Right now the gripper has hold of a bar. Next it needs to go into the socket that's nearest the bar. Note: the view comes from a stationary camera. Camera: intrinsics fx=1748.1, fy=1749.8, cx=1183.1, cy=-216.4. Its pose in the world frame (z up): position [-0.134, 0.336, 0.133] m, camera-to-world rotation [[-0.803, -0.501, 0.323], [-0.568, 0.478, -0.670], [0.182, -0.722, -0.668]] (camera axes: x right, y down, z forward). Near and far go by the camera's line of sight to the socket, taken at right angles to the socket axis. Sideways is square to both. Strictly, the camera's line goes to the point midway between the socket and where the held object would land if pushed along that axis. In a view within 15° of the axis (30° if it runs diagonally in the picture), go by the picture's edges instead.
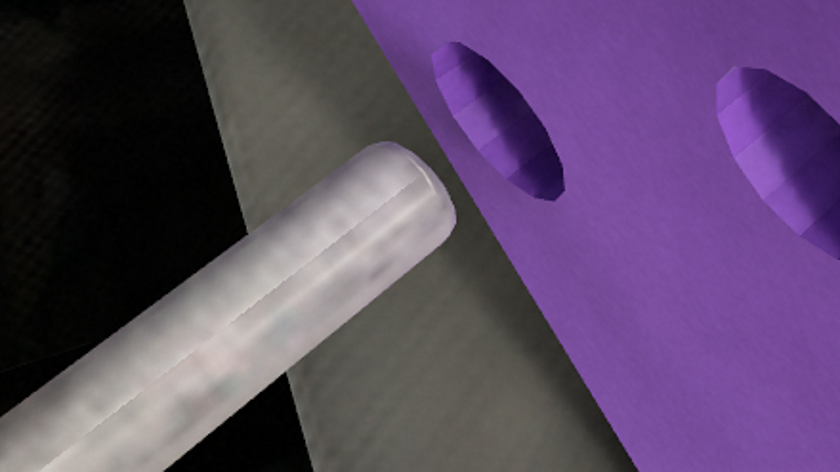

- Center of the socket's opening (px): (497, 121)
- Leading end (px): (421, 182)
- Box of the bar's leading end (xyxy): [379, 133, 464, 230]
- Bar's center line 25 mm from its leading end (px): (104, 424)
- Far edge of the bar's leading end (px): (402, 196)
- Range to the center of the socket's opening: 14.6 cm
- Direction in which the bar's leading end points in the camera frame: [0.51, -0.46, 0.73]
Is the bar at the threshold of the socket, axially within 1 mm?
No
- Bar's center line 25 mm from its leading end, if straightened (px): (94, 422)
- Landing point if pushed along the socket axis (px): (487, 133)
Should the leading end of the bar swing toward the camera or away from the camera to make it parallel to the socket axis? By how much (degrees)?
Toward, 5 deg
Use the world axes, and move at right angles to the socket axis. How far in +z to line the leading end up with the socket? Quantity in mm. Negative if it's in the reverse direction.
3
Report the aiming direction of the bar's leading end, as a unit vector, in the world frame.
[0.06, -1.00, -0.06]
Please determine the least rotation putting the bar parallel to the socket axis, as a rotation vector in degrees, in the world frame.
[-3, 0, -3]
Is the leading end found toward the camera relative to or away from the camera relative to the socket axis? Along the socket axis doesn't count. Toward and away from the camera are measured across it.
Away
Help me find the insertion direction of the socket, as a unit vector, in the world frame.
[0.00, -1.00, 0.00]
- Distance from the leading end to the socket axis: 3 mm
